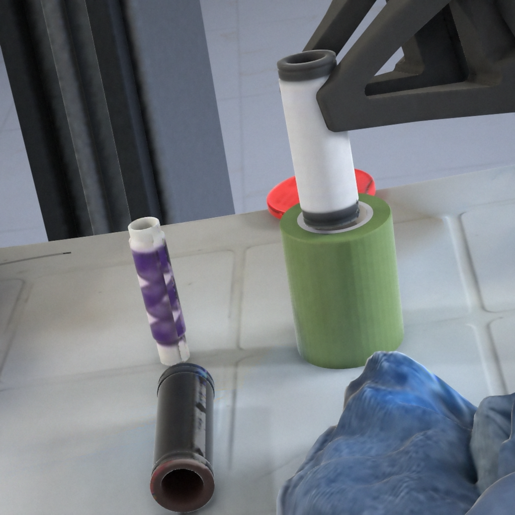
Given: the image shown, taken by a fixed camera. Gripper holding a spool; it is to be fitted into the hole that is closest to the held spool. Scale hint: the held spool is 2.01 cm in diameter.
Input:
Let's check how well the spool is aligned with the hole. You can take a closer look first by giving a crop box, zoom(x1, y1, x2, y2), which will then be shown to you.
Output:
zoom(160, 0, 470, 310)
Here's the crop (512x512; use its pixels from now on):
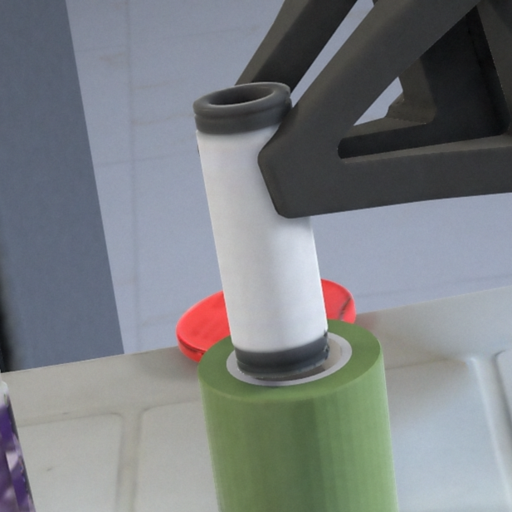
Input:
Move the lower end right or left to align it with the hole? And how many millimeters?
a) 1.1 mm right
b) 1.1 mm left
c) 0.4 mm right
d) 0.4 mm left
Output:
a
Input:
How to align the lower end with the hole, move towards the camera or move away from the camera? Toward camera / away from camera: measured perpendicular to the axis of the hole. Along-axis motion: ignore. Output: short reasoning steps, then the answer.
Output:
Lower end at [284, 360], hole at [288, 357]
Gap along the axis ≈ 2.0 mm
Pushed straight in, it lands at [285, 368]
Its miss has a component of 11.3 px towards the camera
Scale that way ≈ 2.06 px/mm
Offset = 11.3 / 2.06 = 5.5 mm
Answer: away
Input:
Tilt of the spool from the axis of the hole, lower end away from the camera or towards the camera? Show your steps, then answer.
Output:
Lower end at [284, 360]
50 mm back along its center line: [246, 129]
If it were straight, that would be at [255, 134]
The difference has a component of 7.7 px away from the camera
At about 1.67 px/mm, that's 7.7 / 1.67 = 4.6 mm
Its tail end leans asin(4.6 / 50) = 5° that way, so its lower end points towards the camera
Answer: towards
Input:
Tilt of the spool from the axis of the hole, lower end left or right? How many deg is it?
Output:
2 deg right
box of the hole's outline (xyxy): [235, 333, 342, 381]
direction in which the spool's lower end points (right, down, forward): [0.17, 0.91, 0.37]
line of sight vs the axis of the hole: 64 deg
